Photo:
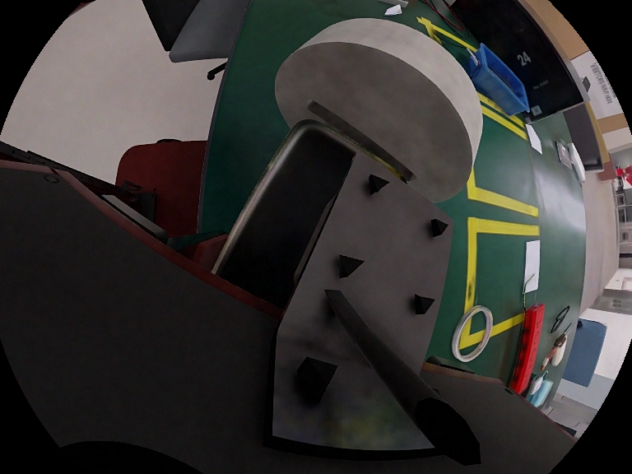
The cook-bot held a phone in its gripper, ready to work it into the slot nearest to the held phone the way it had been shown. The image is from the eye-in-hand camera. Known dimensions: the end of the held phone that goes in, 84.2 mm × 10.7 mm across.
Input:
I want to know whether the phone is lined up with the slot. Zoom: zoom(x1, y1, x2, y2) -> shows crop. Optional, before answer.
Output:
zoom(120, 40, 480, 400)
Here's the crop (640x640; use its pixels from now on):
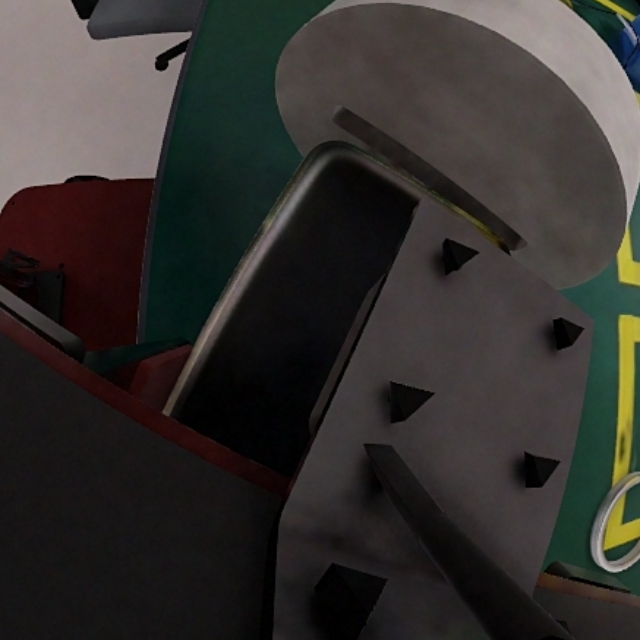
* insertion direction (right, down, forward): [0.53, -0.84, 0.12]
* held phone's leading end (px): (424, 192)
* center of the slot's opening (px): (432, 178)
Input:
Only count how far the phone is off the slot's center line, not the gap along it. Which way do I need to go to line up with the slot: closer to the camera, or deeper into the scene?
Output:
Closer to the camera.
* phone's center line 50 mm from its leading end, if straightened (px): (351, 303)
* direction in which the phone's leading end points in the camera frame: [0.45, -0.89, 0.13]
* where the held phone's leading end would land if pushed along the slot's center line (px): (431, 181)
